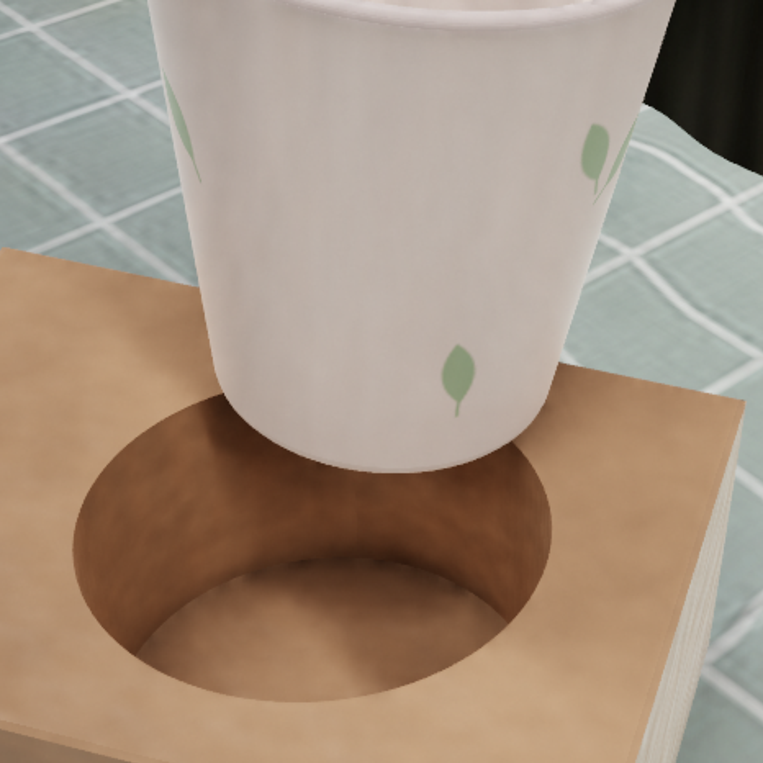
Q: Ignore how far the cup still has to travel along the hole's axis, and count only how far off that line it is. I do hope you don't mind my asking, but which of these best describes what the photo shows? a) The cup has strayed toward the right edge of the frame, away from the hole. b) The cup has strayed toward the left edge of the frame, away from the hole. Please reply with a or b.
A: a

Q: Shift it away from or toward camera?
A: Toward

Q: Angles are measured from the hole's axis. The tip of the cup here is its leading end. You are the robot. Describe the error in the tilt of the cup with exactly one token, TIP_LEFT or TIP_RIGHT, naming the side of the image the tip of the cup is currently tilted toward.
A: TIP_LEFT

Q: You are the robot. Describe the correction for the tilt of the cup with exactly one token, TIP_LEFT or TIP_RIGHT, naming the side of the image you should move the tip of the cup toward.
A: TIP_RIGHT
